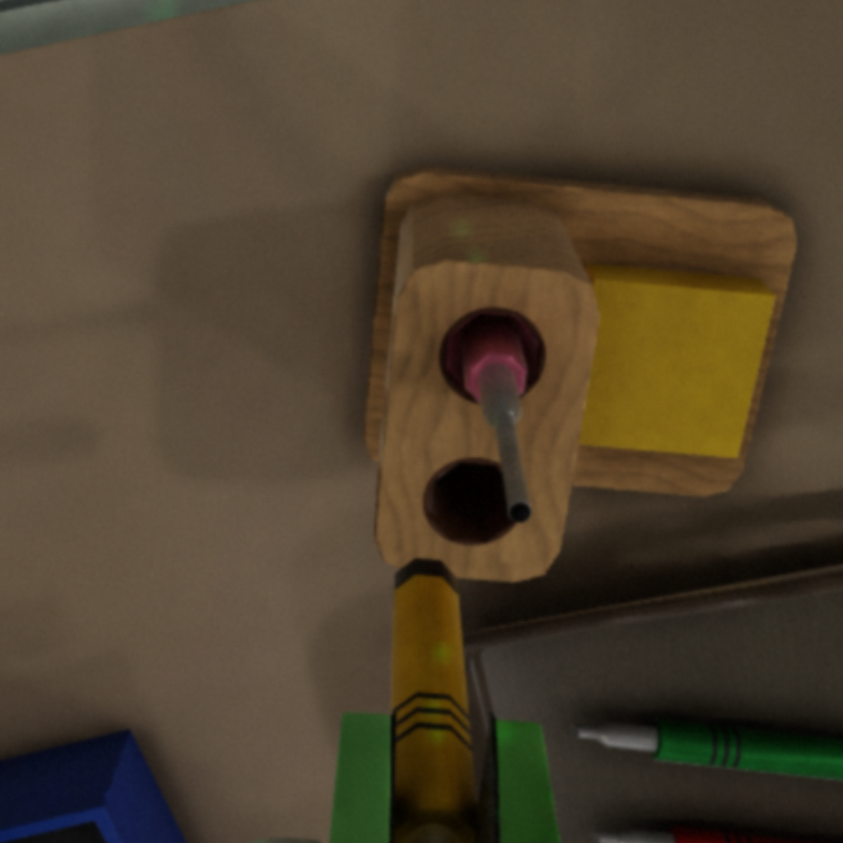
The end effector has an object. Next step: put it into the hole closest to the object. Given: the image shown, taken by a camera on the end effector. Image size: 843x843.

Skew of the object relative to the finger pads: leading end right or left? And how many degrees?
1 degree left
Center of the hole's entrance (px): [473, 502]
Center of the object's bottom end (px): [424, 584]
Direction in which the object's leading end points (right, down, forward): [-0.01, -0.29, 0.96]
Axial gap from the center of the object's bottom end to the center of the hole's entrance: 3.34 cm
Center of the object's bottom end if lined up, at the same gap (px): [481, 582]
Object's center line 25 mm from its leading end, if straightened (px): [426, 660]
